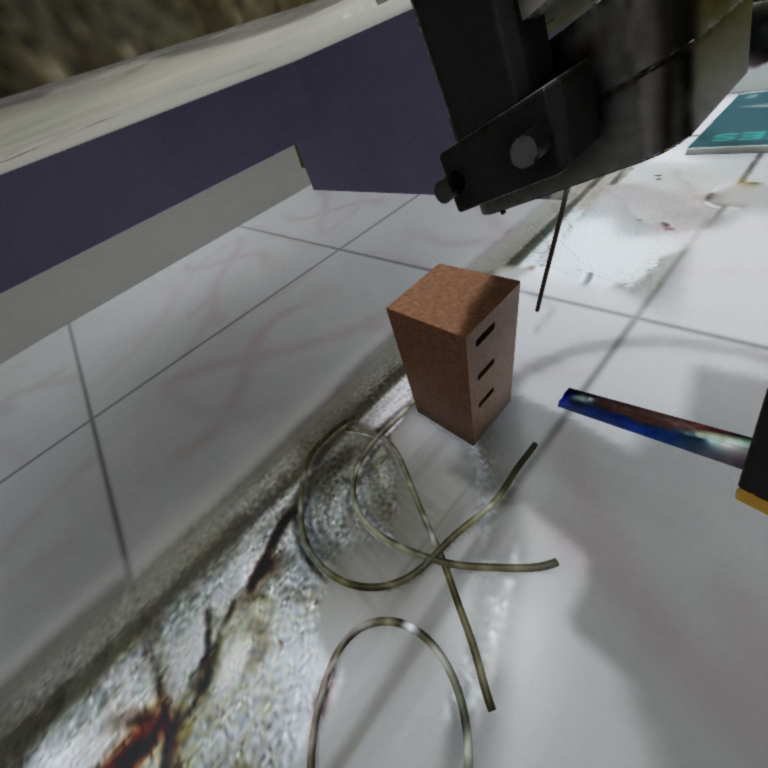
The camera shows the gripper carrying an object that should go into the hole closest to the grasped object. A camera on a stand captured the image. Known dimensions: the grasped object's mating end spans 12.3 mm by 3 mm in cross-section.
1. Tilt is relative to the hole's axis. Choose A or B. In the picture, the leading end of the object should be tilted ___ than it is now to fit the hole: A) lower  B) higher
B
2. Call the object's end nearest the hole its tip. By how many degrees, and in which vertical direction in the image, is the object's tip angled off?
6.3° down
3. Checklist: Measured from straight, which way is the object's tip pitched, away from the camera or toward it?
The tip is pitched 7.2° away from the camera.
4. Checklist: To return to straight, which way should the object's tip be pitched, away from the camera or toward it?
The tip should be pitched 7.2° toward the camera.
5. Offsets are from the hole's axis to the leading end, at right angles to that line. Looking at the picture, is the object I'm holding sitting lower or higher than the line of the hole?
higher
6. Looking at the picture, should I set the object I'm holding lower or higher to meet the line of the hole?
lower
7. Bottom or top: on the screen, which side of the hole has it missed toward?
top
